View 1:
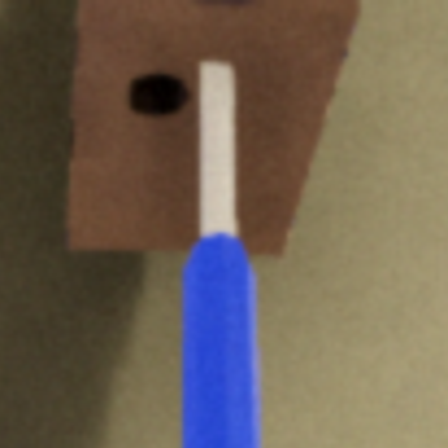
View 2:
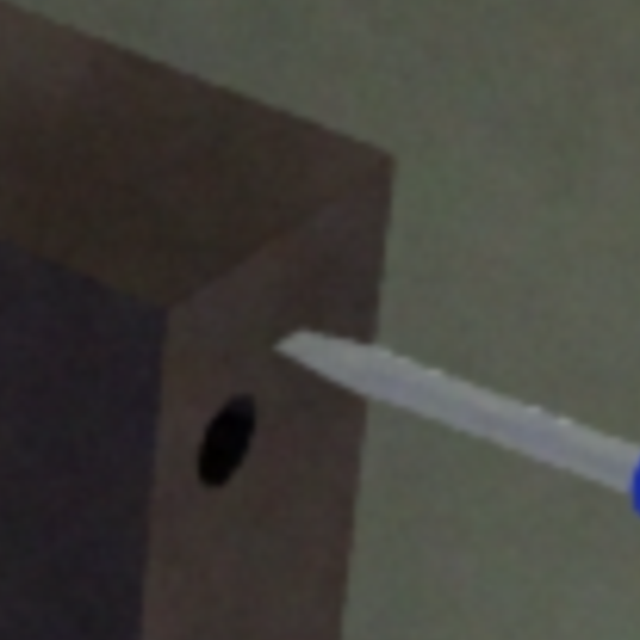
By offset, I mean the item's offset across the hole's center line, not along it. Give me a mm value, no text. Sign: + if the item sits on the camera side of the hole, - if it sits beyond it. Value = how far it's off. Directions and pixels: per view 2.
-1.1
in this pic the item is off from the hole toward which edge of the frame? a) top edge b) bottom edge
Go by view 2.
a
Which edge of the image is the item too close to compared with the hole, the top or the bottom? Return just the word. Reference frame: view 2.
top
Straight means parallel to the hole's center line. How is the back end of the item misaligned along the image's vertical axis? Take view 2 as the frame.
Tilted up
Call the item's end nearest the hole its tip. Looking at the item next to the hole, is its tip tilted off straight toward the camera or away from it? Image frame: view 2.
Its tip is tilted off away from the camera.
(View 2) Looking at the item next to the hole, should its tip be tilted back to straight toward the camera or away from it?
Its tip should be tilted back toward the camera.
